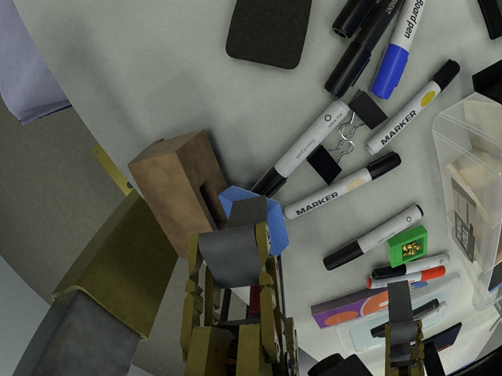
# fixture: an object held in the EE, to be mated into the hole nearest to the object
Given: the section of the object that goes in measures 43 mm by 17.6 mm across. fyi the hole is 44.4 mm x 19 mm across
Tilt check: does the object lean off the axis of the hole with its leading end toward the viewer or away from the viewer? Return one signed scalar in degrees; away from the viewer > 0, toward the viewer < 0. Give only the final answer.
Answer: 23.6
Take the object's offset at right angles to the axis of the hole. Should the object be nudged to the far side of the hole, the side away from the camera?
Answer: No
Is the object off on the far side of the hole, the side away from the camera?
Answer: Yes
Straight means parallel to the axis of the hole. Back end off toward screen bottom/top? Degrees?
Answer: Toward screen bottom, 19.5°
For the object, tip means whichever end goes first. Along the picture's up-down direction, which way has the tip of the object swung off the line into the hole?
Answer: Upward
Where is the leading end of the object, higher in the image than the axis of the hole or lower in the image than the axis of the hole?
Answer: lower
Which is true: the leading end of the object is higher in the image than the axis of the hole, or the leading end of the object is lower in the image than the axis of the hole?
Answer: lower
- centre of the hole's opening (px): (214, 205)
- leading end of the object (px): (232, 209)
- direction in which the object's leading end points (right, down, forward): [-0.66, -0.23, 0.71]
